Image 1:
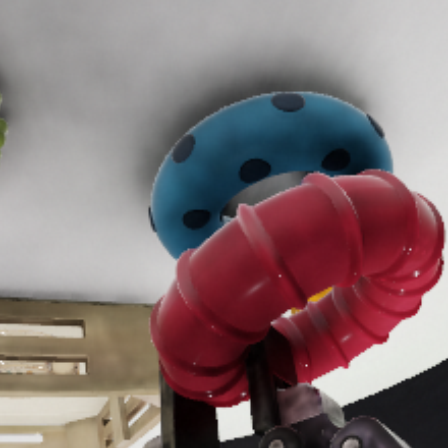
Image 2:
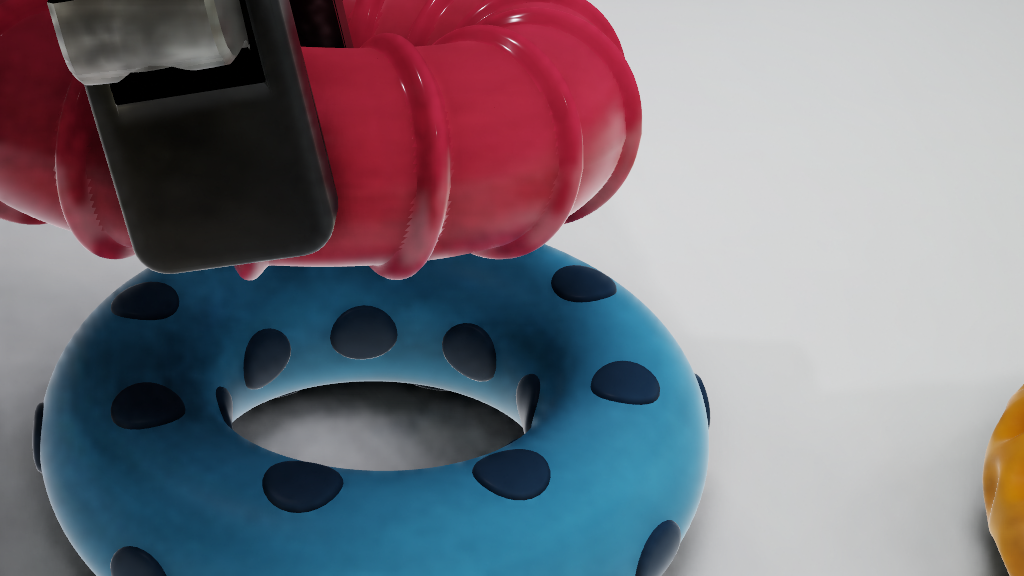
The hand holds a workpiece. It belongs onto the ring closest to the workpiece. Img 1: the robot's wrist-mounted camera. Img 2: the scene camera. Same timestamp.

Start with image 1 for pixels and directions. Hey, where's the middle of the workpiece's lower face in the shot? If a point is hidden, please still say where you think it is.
[285, 268]

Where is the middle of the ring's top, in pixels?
[286, 228]

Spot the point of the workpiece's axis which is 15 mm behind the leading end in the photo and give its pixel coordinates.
[306, 305]

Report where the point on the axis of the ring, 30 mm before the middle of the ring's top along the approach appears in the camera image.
[310, 299]

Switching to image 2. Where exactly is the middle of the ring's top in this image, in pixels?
[378, 334]

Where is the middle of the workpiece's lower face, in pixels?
[277, 190]

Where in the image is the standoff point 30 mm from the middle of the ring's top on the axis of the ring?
[383, 146]

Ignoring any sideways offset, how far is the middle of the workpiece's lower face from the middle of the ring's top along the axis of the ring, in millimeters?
23 mm

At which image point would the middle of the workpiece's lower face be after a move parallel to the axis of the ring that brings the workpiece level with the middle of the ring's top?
[278, 330]

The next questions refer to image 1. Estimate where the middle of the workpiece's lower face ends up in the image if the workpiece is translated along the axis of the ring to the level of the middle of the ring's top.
[267, 213]

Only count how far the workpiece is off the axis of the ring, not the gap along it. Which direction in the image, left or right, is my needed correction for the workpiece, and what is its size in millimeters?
Right, 5 mm

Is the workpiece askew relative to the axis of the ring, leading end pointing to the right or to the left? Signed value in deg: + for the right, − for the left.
-11

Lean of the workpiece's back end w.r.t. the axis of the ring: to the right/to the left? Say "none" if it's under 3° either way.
right

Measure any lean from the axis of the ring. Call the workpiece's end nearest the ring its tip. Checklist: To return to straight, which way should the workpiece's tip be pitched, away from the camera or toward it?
The tip should be pitched 2° toward the camera.

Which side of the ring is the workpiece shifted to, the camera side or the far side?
The camera side, 14 mm.

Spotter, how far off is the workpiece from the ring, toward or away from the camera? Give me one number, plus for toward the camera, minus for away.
+14 mm
